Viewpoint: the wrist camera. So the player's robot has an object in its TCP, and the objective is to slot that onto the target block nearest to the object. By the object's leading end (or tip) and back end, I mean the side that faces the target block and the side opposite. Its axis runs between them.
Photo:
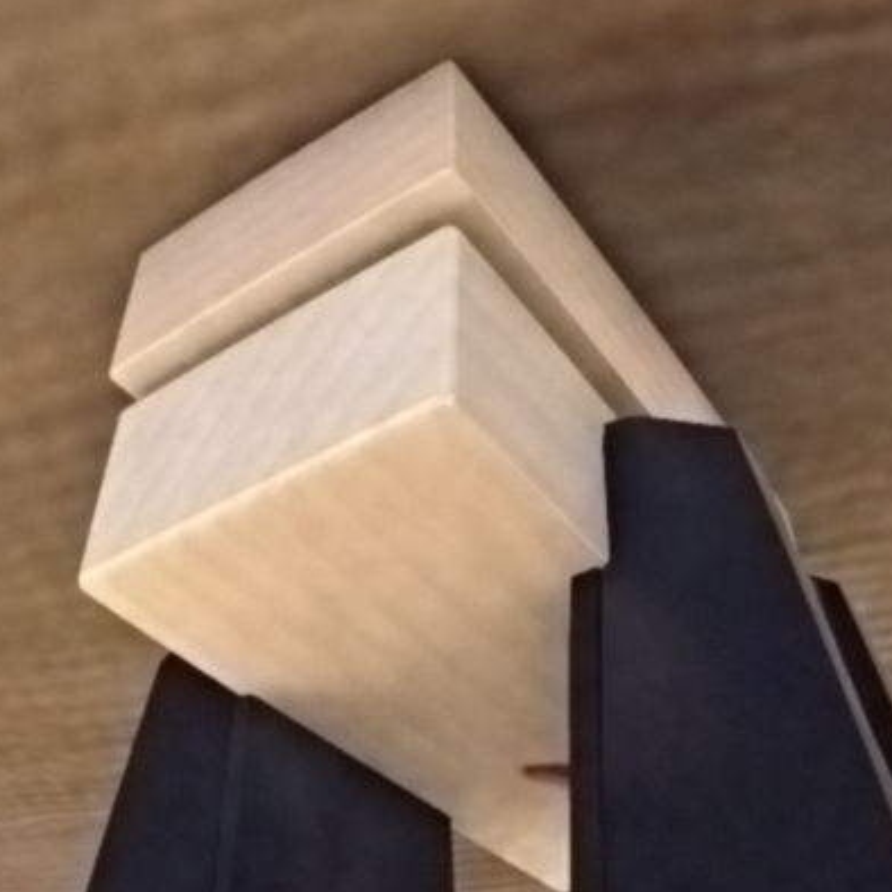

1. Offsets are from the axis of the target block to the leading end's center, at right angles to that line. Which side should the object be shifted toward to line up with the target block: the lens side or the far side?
the lens side
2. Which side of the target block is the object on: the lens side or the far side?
the far side
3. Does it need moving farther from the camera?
No.
